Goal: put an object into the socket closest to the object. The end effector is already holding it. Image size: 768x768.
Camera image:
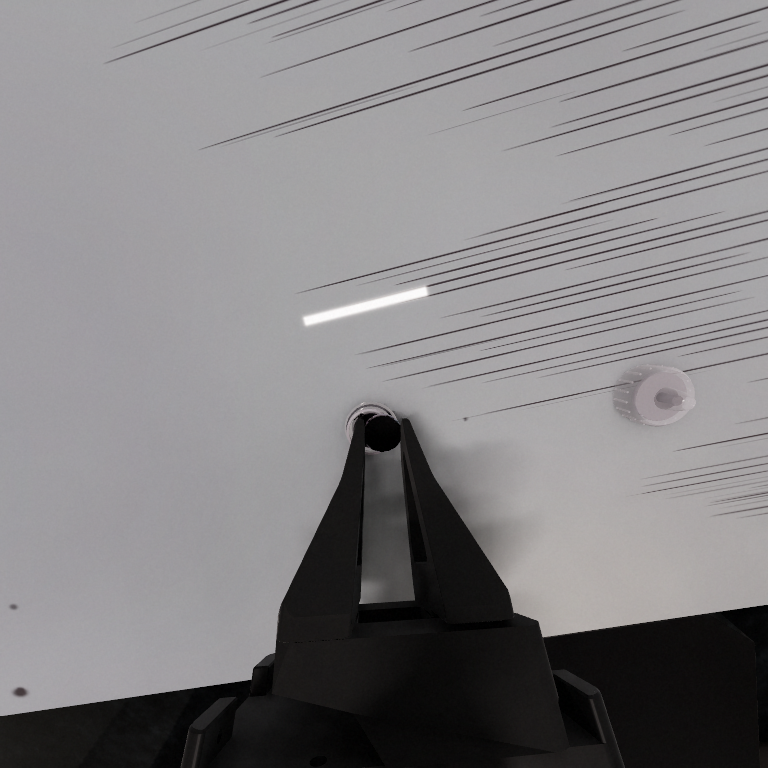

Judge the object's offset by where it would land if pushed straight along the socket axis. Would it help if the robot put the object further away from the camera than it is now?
Yes
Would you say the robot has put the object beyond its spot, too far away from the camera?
No
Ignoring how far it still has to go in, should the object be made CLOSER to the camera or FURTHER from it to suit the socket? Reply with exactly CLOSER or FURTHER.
FURTHER
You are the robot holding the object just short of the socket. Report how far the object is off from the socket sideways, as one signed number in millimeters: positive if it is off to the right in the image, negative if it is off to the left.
+6 mm
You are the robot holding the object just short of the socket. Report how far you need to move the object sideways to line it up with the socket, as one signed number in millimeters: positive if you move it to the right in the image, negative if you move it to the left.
-6 mm
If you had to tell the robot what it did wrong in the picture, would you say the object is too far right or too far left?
I'd say it's too far right.
